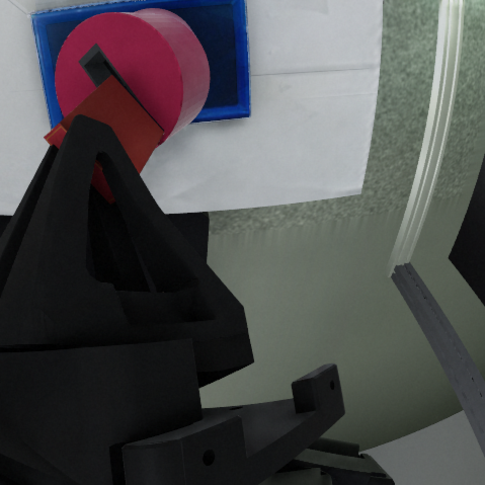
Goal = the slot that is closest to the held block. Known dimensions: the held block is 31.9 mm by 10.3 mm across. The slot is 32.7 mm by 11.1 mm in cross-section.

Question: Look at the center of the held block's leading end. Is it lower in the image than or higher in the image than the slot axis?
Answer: lower

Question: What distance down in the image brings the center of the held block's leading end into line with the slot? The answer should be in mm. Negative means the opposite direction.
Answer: -11

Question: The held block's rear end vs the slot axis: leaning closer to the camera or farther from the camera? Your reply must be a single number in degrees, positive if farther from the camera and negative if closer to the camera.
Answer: 0

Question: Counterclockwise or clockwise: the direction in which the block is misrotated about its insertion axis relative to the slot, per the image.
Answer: clockwise

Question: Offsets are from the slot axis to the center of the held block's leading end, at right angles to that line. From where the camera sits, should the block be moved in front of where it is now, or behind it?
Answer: behind

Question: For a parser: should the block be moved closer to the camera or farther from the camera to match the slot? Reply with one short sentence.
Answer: It should be moved farther from the camera.

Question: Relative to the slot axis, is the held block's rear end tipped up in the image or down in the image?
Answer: down

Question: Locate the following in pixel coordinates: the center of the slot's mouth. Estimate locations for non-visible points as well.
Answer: [112, 87]

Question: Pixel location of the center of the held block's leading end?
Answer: [131, 108]

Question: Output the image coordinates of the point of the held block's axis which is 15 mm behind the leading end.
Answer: [117, 125]

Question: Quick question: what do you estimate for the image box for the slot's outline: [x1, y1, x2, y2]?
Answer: [83, 50, 142, 123]

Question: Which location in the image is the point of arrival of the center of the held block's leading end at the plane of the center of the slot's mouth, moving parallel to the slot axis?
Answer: [138, 105]

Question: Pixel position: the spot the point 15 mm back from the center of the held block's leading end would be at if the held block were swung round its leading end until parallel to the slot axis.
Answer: [113, 116]
